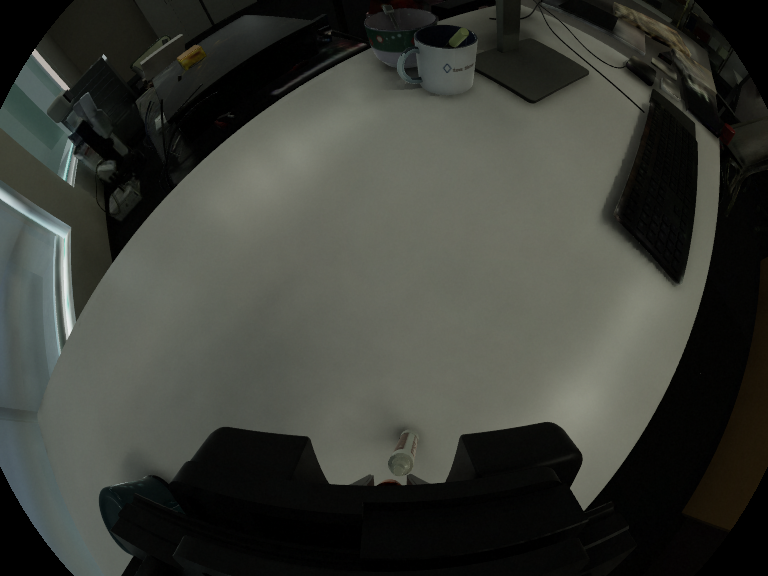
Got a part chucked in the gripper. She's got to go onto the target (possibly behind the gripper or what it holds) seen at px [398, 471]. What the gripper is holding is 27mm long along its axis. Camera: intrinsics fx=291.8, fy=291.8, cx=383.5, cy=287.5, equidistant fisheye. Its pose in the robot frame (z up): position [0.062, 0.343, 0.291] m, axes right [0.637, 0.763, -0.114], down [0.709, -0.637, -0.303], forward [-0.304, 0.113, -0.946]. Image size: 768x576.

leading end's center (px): (390, 491)
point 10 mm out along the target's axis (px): (397, 476)
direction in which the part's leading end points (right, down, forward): [0.08, 0.46, 0.88]
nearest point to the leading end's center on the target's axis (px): (395, 483)
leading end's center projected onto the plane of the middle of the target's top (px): (393, 478)
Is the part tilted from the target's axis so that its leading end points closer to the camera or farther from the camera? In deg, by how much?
Hard to tell from this view: somewhere between 11° closer and 21° farther. I'd look again from closer, or from another side.
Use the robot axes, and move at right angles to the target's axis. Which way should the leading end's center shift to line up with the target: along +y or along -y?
+y
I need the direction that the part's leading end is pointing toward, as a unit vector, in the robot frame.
[0.11, -0.13, -0.99]
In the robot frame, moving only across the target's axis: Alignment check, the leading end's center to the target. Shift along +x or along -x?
-x
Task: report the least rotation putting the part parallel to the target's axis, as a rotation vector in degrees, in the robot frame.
[7, 6, 0]
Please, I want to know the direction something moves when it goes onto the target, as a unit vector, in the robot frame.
[0.00, 0.00, -1.00]
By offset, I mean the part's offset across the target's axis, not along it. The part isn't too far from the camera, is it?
Yes, it is.
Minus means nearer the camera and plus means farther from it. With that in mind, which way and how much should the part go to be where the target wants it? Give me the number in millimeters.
-5.4 mm
